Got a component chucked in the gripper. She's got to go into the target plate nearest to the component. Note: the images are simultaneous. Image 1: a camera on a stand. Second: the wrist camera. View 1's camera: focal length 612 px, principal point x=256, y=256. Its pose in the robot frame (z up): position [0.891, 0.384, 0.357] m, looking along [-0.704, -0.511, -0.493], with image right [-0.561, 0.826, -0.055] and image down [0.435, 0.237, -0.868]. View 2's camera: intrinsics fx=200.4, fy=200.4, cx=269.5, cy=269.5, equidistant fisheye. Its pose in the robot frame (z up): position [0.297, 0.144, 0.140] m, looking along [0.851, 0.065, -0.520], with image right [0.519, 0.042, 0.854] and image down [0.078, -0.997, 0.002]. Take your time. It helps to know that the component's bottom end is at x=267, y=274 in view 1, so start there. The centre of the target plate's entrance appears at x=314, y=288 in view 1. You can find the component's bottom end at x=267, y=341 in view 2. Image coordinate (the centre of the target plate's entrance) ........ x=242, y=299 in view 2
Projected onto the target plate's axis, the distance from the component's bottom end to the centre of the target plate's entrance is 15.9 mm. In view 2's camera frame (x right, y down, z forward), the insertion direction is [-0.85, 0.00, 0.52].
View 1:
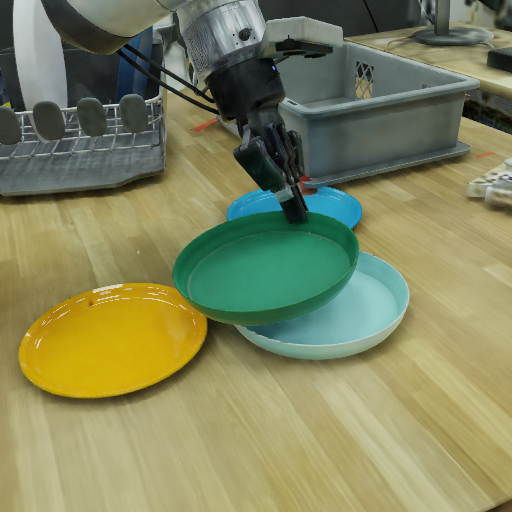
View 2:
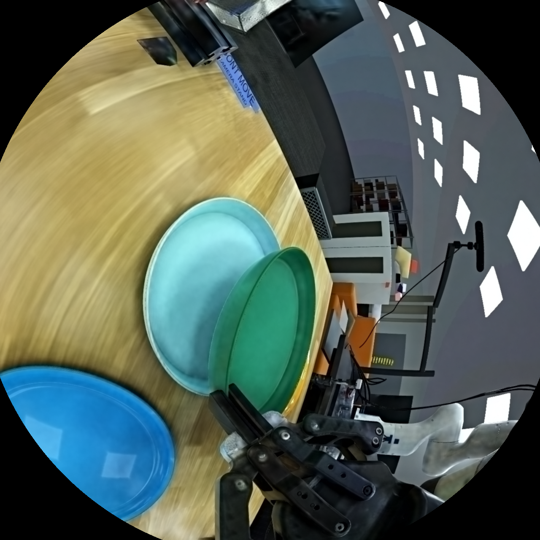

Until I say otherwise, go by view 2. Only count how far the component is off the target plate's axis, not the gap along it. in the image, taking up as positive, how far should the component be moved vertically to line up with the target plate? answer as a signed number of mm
+35 mm
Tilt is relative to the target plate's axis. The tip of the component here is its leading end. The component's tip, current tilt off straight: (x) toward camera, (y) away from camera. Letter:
x
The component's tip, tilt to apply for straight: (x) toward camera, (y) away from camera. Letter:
y
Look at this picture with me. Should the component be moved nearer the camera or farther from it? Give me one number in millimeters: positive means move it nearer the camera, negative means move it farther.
+30 mm
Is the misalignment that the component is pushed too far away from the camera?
Yes
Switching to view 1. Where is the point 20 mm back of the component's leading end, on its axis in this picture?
x=264, y=257
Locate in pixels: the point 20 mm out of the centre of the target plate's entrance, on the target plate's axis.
x=314, y=271
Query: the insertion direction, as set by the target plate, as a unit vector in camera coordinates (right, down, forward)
[0.06, 0.87, 0.49]
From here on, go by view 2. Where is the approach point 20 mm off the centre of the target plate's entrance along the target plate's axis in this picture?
x=260, y=301
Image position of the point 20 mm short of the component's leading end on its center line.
x=285, y=346
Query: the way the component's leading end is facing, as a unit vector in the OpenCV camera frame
[-0.89, -0.09, 0.45]
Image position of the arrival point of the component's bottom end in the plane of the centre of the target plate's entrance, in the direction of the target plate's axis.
x=253, y=338
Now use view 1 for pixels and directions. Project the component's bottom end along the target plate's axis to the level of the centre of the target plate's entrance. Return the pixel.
x=268, y=287
